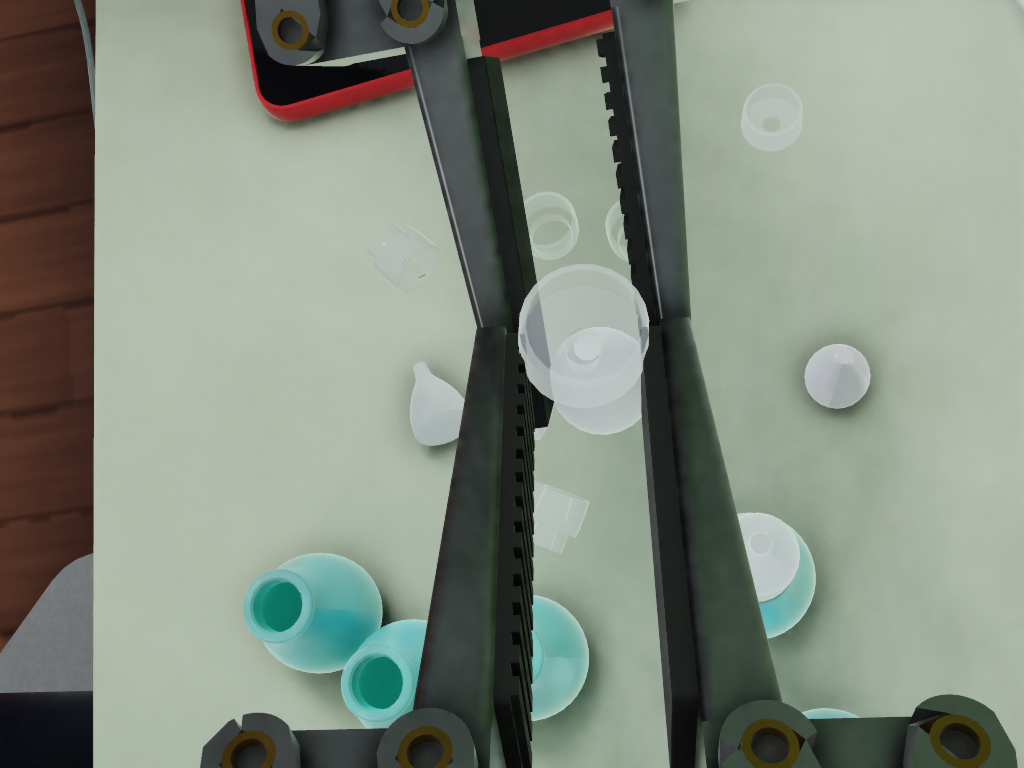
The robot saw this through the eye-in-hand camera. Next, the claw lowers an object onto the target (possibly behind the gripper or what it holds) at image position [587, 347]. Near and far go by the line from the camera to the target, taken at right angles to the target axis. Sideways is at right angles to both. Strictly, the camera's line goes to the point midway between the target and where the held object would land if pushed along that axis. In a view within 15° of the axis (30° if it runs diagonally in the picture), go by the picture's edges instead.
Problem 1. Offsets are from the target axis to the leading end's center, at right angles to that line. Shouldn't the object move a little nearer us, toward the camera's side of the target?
No
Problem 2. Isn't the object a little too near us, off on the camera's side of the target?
Yes
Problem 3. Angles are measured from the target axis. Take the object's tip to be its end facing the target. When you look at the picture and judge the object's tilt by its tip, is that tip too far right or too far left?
The tip is too far left.
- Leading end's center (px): (583, 357)
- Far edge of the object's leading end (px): (576, 342)
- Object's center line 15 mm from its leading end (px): (583, 328)
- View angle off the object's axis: 17°
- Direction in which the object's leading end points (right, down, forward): [0.05, 0.26, 0.96]
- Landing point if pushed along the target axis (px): (588, 370)
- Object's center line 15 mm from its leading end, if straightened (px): (571, 330)
